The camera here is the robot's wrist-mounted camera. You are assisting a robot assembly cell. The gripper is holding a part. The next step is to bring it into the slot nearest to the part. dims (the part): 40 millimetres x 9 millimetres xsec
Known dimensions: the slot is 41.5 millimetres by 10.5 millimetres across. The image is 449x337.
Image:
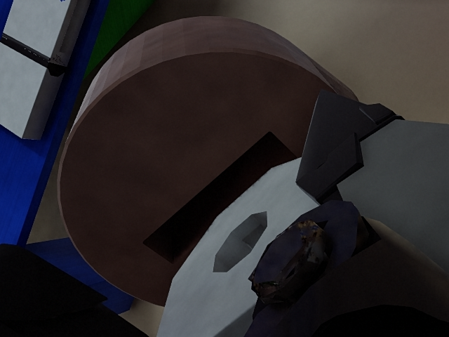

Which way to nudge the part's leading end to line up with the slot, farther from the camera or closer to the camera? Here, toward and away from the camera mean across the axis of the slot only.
farther

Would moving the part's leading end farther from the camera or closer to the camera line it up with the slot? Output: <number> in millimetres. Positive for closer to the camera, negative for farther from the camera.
-3.2

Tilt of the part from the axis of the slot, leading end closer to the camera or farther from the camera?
farther

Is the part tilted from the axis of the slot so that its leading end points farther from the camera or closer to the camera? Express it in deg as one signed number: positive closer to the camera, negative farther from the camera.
-10

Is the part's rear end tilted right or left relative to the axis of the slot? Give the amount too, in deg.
left, 8 degrees

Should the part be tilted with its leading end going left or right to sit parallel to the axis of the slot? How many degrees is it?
left, 8 degrees

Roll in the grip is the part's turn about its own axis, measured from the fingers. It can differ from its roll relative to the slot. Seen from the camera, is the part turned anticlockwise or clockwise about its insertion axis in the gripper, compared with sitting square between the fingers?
Clockwise

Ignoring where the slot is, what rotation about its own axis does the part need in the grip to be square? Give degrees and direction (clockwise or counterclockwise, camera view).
3° counterclockwise

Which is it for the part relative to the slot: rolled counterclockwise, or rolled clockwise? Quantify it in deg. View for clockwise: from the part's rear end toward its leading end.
counterclockwise, 2 degrees

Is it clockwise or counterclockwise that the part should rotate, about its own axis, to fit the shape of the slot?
clockwise

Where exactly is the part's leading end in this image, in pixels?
(258, 206)

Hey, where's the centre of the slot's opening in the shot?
(218, 202)

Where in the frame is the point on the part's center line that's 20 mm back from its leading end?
(258, 257)

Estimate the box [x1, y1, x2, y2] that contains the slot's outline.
[141, 130, 299, 264]

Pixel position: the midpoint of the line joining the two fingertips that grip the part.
(245, 237)

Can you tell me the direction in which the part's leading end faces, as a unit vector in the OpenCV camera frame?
[0.07, -0.38, 0.92]

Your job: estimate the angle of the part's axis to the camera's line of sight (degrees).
27 degrees

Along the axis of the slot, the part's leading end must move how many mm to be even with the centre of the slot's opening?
9.1 mm

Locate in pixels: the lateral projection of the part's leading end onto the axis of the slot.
(221, 225)

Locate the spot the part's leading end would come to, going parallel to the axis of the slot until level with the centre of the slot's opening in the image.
(251, 183)
